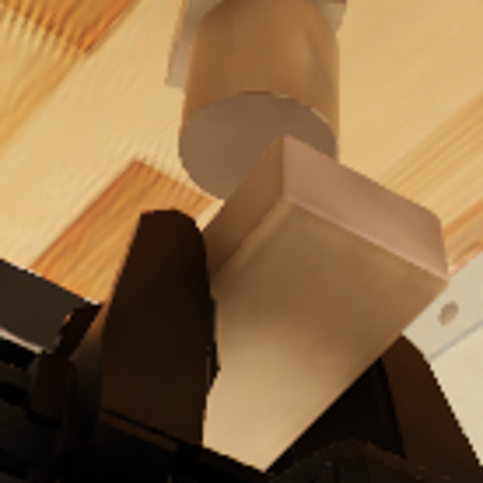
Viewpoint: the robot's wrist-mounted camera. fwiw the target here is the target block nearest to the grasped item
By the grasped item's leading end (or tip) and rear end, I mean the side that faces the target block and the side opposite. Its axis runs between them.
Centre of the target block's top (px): (258, 154)
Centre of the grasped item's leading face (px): (251, 299)
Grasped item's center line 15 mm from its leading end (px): (248, 371)
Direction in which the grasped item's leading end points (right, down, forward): [0.00, -0.58, 0.81]

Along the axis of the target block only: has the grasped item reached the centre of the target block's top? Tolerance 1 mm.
No
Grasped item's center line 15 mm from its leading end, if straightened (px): (247, 379)
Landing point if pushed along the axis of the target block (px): (259, 139)

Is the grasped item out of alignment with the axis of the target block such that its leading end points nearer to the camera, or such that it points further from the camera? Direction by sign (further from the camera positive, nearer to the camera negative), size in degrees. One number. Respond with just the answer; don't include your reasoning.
7

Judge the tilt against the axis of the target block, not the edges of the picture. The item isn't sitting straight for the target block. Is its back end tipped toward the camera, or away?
Toward

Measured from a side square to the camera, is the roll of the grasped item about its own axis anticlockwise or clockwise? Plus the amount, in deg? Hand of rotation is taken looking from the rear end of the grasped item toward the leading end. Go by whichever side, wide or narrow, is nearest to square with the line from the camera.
Clockwise, 31 degrees

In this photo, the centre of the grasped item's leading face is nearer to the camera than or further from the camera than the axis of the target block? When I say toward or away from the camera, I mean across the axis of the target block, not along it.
Nearer

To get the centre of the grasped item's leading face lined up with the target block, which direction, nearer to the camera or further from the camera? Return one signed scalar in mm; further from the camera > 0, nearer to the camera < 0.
4

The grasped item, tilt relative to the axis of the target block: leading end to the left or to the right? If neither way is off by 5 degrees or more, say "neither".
neither
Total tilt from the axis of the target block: 7 degrees
